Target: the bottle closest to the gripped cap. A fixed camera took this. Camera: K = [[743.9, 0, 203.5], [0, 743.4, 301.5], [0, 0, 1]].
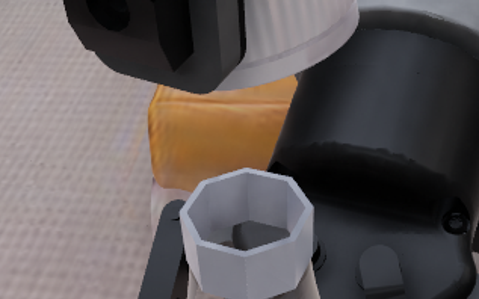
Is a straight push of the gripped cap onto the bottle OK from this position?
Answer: Not yet. Swing the gripped cap's rear end 11 degrees to the right and 5 degrees nearer to the camera, pivoting on its bottom. Shift the gripped cap 3.7 mm to the left and 2.0 mm further from the camera. Then push it straight on.
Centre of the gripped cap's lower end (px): (258, 39)
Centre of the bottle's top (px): (246, 209)
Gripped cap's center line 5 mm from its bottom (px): (251, 8)
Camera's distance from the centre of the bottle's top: 14.7 cm
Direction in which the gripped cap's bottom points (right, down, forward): [0.28, 0.71, 0.65]
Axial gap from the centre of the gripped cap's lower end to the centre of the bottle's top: 36.7 mm
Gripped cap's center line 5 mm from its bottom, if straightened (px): (257, 9)
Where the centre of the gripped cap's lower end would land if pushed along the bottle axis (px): (265, 214)
